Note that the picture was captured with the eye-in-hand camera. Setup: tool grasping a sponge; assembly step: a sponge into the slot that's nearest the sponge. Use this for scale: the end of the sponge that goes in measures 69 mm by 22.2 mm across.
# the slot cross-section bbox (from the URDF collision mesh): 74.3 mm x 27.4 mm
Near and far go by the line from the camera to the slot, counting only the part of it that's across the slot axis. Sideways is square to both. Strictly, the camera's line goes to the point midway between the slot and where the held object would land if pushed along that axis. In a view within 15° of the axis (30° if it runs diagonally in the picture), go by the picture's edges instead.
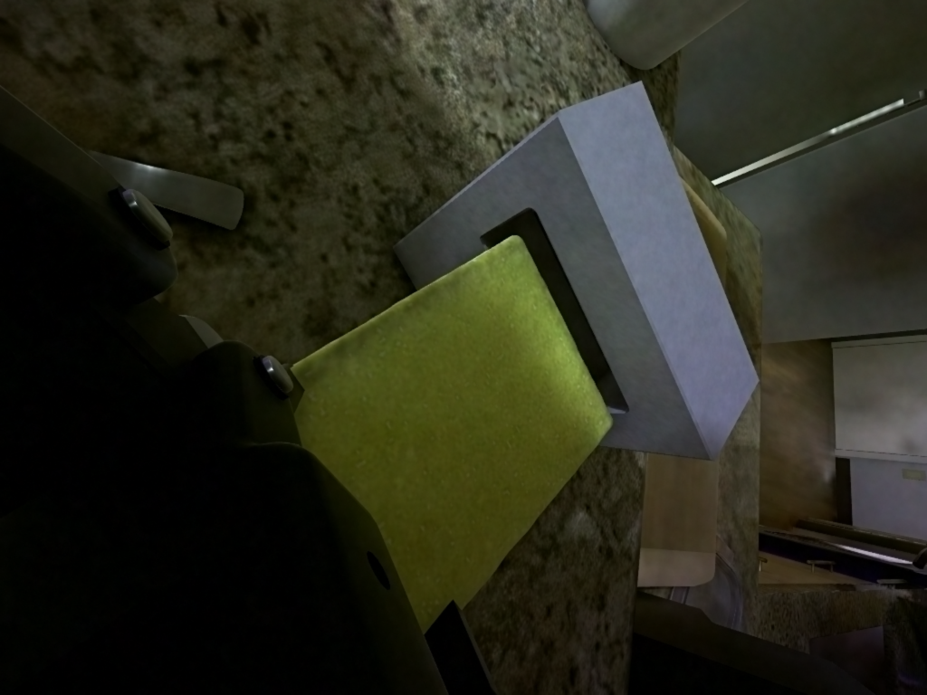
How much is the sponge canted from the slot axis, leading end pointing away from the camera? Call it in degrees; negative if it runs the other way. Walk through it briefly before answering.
Leading end at (548, 336)
50 mm back along its center line: (438, 430)
If it were straight, that would be at (438, 429)
The difference has a component of 0.4 px away from the camera
At about 1.34 px/mm, that's 0.4 / 1.34 = 0.3 mm
Its back end leans asin(0.3 / 50) = 0° that way
So: 0
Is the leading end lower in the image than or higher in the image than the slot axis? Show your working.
Leading end at (548, 336), slot at (553, 322)
Gap along the axis ≈ 5.7 mm
Pushed straight in, it lands at (557, 327)
Its miss has a component of 6.4 px down in the image
Scale that way ≈ 2.98 px/mm
Offset = 6.4 / 2.98 = 2.1 mm
So: Lower
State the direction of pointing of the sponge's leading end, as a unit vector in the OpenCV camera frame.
[0.69, -0.52, 0.51]
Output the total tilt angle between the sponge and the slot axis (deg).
0 deg
